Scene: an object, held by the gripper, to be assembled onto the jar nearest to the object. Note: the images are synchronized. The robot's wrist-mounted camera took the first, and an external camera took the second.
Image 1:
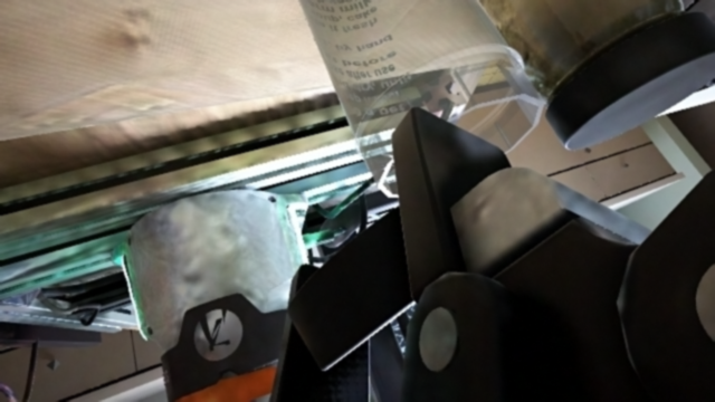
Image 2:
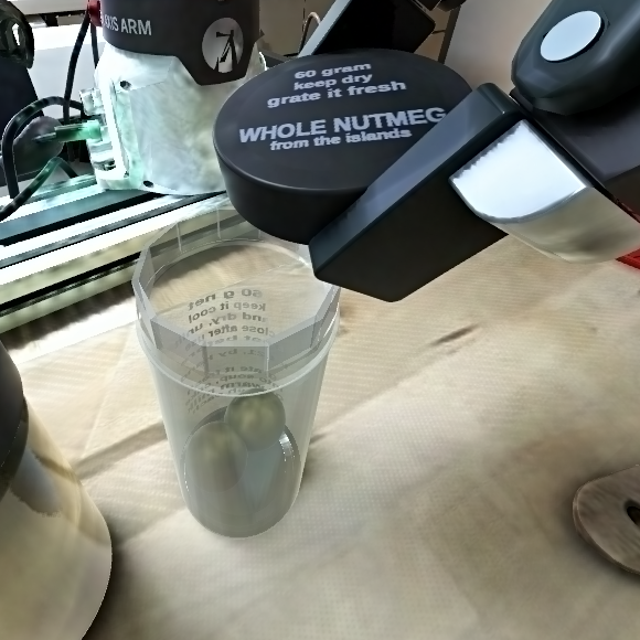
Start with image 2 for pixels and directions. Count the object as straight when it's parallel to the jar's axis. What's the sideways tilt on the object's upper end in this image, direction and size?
Left, 9°
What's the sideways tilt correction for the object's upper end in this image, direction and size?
Right, 9°
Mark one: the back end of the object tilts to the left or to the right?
left
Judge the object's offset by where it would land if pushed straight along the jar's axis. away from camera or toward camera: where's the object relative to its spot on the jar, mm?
away from camera, 19 mm
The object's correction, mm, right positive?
-20 mm
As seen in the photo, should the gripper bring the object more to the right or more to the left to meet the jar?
It should bring it more to the left.
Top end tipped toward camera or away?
toward
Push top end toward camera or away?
away
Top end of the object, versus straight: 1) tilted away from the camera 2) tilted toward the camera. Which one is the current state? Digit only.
2
